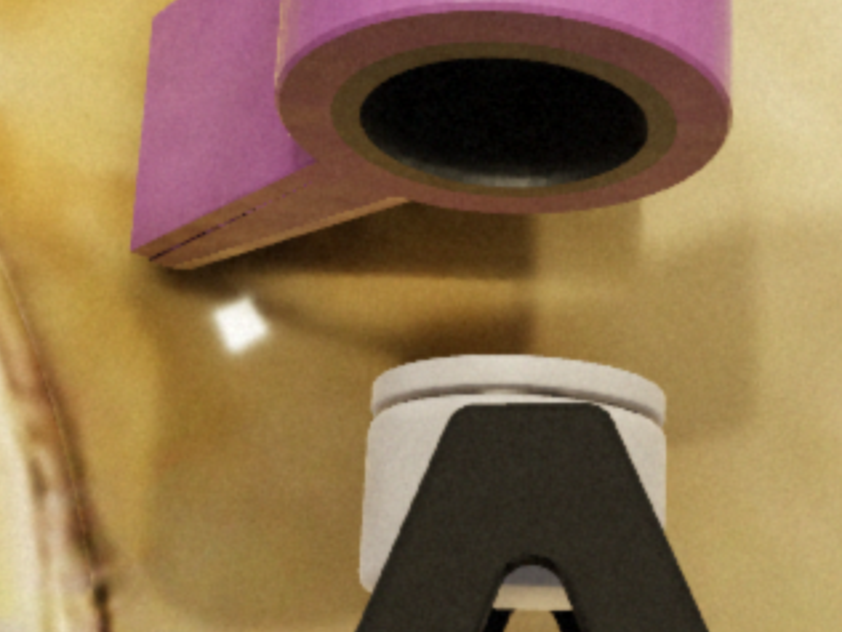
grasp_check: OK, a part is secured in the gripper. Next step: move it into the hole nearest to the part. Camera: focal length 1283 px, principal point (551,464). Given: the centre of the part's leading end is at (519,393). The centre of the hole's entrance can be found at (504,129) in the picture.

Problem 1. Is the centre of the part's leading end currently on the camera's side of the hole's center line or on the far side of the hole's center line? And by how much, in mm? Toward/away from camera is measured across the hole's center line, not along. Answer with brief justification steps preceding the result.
Leading end at (519,393), hole at (504,129)
Gap along the axis ≈ 30.1 mm
Pushed straight in, it lands at (528,127)
Its miss has a component of 3.4 px towards the camera
Scale that way ≈ 4.05 px/mm
Offset = 3.4 / 4.05 = 0.8 mm
Final answer: Camera's side, 0.8 mm
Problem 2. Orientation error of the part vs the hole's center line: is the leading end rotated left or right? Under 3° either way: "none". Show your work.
Leading end at (519,393)
20 mm back along its center line: (511,584)
If it were straight, that would be at (512,584)
The difference has a component of 0.6 px left
At about 9.79 px/mm, that's 0.6 / 9.79 = 0.1 mm
Its back end leans asin(0.1 / 20) = 0° that way
Final answer: none
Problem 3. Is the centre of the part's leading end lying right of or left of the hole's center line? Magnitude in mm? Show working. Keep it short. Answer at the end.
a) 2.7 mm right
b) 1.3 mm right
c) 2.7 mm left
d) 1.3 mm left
Leading end at (519,393), hole at (504,129)
Gap along the axis ≈ 30.1 mm
Pushed straight in, it lands at (528,127)
Its miss has a component of 24.2 px right
Scale that way ≈ 9.11 px/mm
Offset = 24.2 / 9.11 = 2.7 mm
Final answer: a
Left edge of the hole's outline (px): (360,122)
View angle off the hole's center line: 65°
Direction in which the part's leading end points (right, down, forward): [0.03, -0.98, 0.19]
